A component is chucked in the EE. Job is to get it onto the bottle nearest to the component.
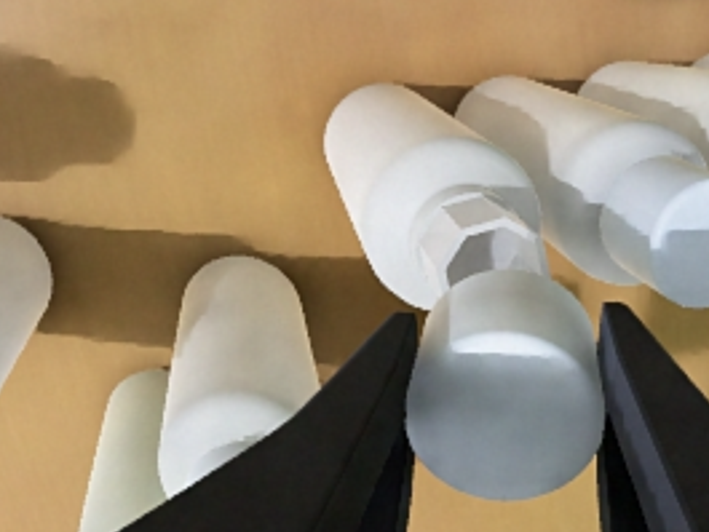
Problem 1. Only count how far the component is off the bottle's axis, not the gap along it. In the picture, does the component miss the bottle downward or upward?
It misses downward in the picture.
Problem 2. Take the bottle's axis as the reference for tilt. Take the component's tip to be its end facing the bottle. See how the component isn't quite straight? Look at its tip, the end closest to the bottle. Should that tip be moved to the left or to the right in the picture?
Left
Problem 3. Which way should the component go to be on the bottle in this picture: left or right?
right
